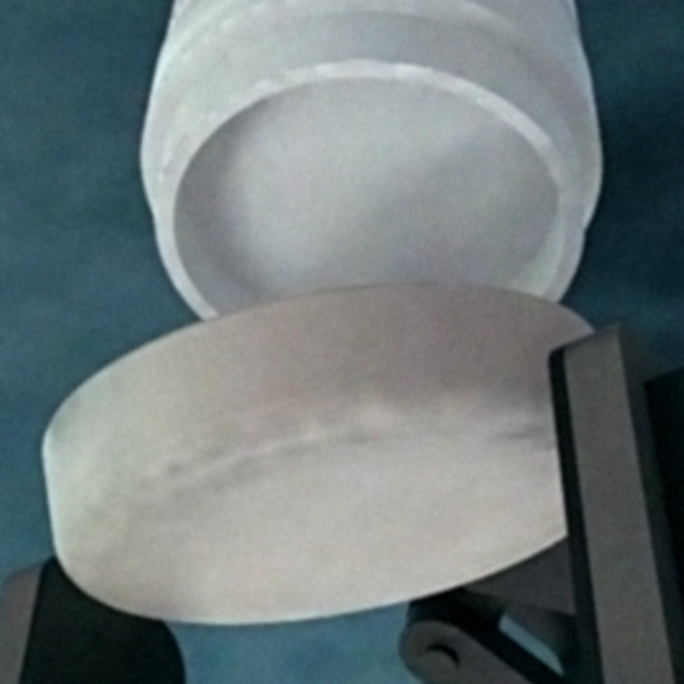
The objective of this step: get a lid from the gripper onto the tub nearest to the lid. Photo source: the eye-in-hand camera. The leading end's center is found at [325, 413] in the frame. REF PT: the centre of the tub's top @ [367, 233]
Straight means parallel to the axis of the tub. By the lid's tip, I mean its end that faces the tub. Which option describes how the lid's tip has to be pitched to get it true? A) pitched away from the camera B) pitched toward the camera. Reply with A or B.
A

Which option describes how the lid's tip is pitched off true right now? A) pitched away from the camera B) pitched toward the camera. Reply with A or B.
B

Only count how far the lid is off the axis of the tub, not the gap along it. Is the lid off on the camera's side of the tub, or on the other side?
the other side

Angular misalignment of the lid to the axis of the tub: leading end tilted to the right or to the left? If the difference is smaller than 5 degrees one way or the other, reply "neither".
left
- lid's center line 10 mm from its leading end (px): [344, 512]
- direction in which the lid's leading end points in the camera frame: [-0.16, -0.81, 0.57]
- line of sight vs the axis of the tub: 42 degrees
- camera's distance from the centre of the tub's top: 17.2 cm
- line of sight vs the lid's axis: 68 degrees
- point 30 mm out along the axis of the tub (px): [361, 462]
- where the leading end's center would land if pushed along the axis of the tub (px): [331, 298]
